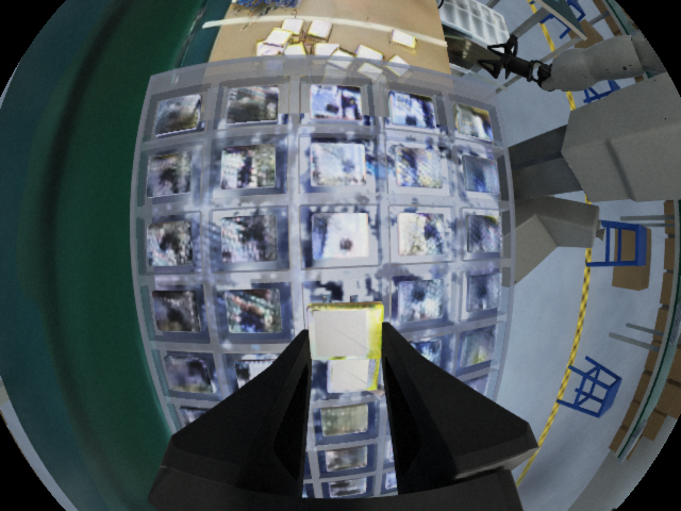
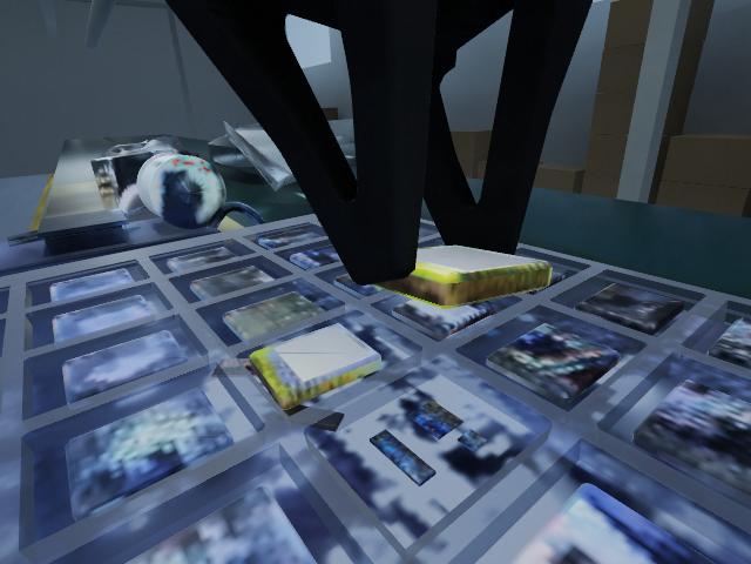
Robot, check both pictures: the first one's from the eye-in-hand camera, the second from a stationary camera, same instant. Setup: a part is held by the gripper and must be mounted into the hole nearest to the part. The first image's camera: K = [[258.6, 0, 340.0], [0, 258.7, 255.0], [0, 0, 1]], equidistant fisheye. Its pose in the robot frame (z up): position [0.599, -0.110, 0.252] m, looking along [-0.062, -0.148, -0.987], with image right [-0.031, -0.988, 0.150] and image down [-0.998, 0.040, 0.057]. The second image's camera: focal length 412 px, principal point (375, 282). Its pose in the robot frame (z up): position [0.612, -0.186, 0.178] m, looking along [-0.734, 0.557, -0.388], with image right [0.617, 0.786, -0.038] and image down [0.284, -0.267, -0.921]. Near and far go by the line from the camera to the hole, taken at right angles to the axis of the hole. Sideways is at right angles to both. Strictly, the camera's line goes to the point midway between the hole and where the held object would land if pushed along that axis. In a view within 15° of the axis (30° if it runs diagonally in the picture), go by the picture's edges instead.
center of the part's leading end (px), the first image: (345, 329)
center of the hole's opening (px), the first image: (343, 310)
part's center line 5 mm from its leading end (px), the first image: (345, 334)
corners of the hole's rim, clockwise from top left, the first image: (301, 281), (382, 276), (382, 335), (305, 342)
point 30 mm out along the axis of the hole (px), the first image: (354, 327)
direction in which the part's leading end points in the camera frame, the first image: [0.02, -0.14, 0.99]
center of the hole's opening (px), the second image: (427, 426)
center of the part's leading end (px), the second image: (450, 283)
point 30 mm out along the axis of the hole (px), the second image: (429, 311)
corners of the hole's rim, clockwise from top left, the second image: (300, 430), (440, 356), (555, 422), (405, 549)
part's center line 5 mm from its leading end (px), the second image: (452, 259)
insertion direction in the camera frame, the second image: [0.04, 0.92, 0.39]
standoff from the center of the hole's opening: 35.0 mm
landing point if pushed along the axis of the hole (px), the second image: (445, 419)
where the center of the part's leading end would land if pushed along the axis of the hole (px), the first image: (335, 309)

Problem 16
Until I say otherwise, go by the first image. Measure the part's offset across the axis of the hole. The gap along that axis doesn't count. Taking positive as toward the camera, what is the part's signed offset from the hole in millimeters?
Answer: +3.2 mm

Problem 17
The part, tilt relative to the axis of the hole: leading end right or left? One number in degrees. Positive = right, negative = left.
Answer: 11

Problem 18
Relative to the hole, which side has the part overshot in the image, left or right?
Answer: Left

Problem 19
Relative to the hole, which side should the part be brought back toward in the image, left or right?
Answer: Right

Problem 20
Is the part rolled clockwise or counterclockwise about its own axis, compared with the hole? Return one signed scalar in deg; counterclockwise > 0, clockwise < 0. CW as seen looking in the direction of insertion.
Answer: 0

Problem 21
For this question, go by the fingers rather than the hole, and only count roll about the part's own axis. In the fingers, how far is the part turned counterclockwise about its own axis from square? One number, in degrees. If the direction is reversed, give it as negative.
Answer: -1

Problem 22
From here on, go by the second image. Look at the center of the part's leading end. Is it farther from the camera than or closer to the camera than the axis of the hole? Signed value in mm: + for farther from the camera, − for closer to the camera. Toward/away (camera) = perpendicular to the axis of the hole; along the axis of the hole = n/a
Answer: 2.8

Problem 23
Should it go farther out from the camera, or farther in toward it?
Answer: Farther in toward the camera, 2.8 mm.

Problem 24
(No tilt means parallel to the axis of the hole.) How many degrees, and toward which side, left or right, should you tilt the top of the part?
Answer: 3 degrees, left

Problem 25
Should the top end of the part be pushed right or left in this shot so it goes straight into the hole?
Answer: Left.
